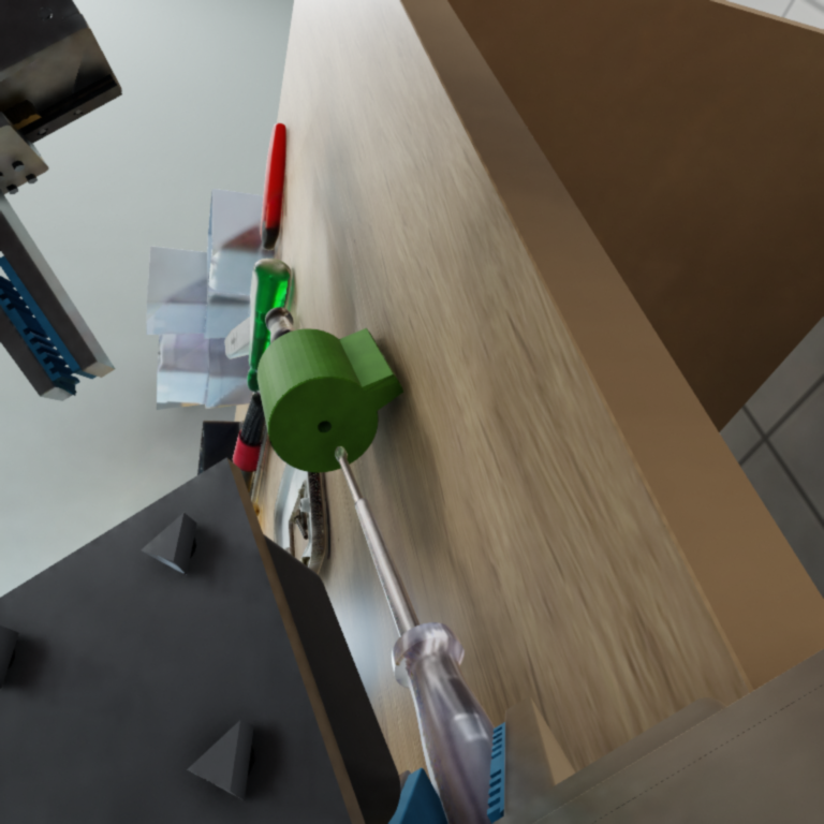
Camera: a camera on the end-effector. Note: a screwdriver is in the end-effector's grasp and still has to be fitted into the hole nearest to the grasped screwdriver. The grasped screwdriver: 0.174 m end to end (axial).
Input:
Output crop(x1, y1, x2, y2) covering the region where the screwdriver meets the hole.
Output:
crop(260, 390, 370, 500)
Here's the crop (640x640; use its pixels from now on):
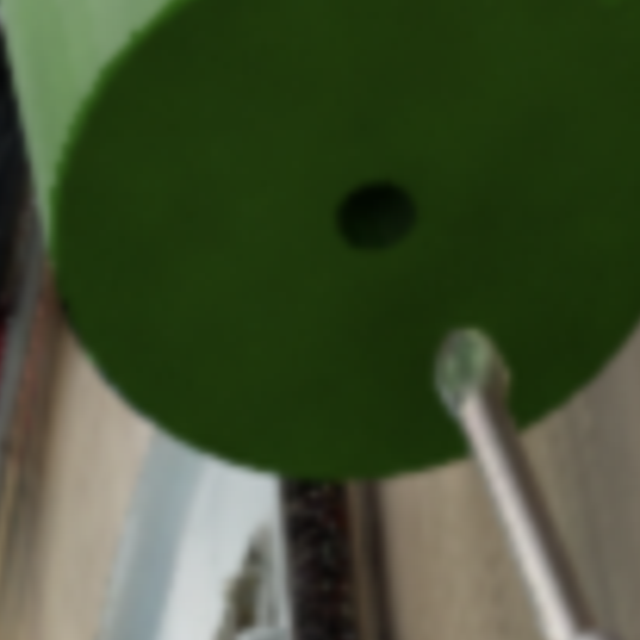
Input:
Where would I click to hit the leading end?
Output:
(462, 349)
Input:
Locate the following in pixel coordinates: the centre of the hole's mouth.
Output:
(376, 217)
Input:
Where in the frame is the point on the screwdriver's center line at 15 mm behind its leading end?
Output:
(515, 485)
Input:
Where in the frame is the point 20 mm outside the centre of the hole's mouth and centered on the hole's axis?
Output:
(433, 384)
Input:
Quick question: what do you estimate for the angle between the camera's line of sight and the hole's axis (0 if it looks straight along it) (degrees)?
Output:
32
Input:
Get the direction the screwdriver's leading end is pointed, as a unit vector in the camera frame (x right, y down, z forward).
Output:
[-0.29, -0.48, 0.83]
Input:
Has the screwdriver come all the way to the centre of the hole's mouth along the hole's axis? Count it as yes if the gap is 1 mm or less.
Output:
no
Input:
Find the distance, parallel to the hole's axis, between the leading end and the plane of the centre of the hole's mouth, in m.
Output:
0.0119 m
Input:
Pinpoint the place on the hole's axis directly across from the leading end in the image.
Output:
(409, 313)
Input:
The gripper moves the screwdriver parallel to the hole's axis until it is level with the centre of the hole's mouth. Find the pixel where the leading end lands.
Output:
(427, 252)
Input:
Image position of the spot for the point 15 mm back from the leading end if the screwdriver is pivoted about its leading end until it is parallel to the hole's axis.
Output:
(511, 484)
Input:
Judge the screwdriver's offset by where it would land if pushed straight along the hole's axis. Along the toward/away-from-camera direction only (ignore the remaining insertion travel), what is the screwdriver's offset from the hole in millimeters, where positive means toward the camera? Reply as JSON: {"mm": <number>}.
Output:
{"mm": -3.8}
